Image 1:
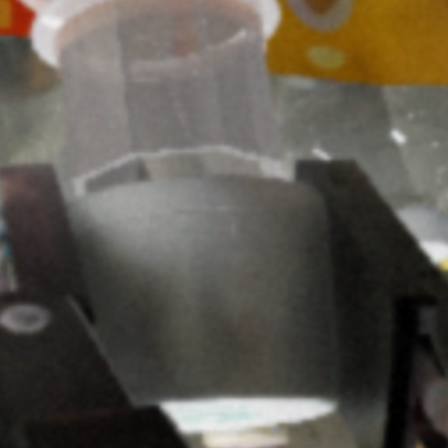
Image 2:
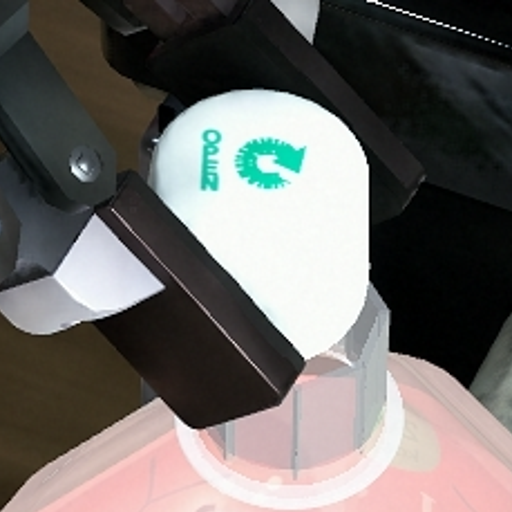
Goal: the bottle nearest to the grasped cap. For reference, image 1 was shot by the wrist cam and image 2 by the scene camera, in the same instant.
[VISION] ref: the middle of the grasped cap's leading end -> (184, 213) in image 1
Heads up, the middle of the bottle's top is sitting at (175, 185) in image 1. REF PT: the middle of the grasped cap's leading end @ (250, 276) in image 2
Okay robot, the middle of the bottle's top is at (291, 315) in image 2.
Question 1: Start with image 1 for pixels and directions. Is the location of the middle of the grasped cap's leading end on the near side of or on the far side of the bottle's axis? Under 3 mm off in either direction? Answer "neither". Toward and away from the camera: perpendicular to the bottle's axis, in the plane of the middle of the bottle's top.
near side
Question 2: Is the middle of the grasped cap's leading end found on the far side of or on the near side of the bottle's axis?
near side
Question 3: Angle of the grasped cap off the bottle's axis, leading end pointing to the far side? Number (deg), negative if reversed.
-3
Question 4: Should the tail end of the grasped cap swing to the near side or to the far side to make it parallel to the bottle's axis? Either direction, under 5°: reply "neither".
neither
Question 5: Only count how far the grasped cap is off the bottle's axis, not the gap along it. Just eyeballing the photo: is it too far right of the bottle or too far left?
It's too far right.
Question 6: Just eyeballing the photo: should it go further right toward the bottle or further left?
It should go further left.
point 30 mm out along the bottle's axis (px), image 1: (207, 432)
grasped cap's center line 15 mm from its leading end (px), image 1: (198, 340)
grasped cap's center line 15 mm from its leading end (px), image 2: (256, 208)
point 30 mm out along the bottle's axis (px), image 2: (295, 173)
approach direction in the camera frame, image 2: [0.01, 0.62, 0.78]
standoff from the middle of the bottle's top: 0.57 cm
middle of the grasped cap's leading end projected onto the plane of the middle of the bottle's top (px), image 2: (249, 302)
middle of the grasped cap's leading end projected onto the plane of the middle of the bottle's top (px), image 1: (178, 168)
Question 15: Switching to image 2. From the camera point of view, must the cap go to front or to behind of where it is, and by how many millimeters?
To front, 2.2 mm
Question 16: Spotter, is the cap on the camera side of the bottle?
No
